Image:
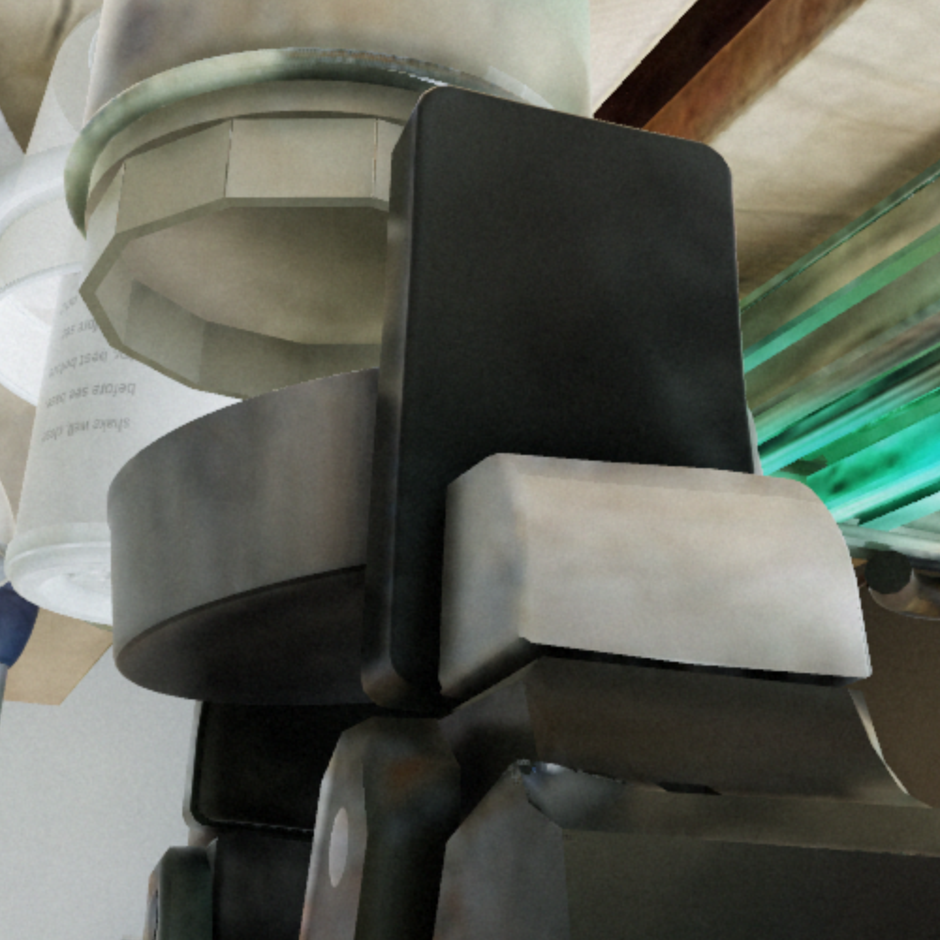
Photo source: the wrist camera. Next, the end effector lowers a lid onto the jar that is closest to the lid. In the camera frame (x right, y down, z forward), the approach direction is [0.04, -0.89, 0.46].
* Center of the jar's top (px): [328, 321]
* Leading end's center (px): [431, 481]
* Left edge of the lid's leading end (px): [109, 513]
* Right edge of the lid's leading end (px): [742, 450]
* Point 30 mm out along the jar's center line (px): [305, 659]
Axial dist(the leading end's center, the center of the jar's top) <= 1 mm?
No
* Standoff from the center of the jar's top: 17.6 mm
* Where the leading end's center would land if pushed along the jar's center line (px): [436, 282]
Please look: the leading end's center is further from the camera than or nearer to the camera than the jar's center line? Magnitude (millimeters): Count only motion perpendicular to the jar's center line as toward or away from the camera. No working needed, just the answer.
8.4 mm nearer
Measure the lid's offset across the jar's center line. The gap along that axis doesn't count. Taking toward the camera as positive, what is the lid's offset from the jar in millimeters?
8.4 mm
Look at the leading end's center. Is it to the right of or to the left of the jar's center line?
Right
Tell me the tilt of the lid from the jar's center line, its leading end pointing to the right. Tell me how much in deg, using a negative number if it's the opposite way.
-9
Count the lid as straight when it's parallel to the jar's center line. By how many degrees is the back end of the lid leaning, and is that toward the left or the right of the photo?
9°, toward the right.
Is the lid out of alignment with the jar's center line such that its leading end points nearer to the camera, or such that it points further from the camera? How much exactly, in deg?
1° nearer
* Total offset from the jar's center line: 12.5 mm
